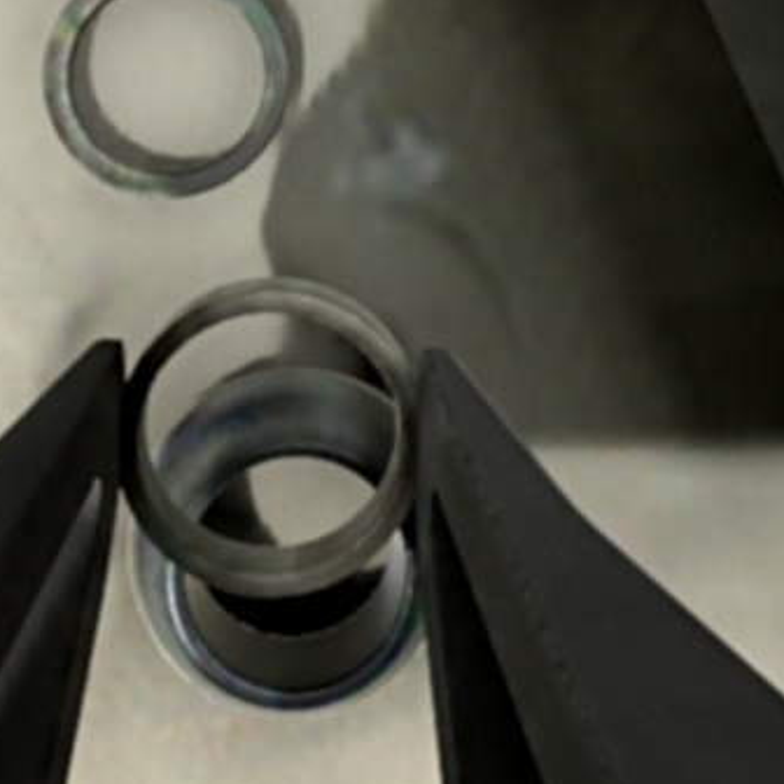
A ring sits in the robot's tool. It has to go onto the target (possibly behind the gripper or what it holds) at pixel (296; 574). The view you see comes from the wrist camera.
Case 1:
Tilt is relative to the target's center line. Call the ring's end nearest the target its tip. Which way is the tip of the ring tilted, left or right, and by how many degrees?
Right, 2.2 degrees
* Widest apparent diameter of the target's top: 284 px
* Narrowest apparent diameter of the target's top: 268 px
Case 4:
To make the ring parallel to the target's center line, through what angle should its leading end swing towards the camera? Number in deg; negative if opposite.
-6.7
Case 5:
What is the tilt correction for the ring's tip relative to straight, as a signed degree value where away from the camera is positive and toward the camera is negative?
+6.7°
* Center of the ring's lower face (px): (271, 422)
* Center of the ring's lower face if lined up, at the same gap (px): (300, 640)
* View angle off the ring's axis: 22.6 degrees
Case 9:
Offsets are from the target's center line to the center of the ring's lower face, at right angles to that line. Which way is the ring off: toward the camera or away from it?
Toward the camera, 25 mm.
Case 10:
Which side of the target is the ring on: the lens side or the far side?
the lens side
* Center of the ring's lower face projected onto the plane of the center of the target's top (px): (271, 386)
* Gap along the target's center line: 17 mm
